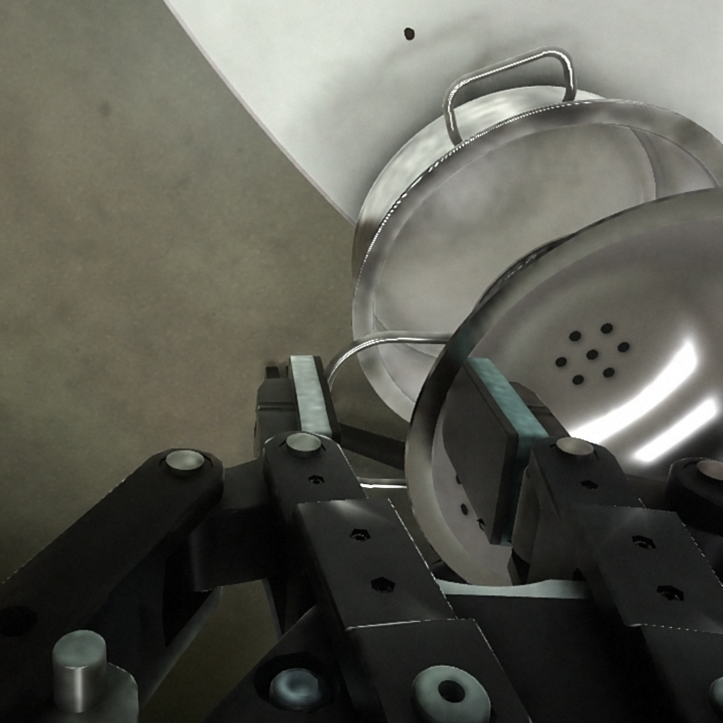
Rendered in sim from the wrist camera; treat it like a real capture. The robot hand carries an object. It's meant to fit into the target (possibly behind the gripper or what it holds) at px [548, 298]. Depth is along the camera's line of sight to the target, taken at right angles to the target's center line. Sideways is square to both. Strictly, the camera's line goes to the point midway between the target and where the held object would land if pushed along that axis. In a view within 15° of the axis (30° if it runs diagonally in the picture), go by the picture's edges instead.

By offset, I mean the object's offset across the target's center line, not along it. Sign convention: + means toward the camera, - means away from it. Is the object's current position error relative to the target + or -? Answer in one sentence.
The error is -.
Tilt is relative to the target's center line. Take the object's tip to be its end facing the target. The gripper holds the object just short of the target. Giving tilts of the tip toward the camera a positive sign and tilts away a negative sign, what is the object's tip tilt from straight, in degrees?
-4°
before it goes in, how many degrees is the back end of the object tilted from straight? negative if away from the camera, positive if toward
+4°
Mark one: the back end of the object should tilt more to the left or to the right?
left
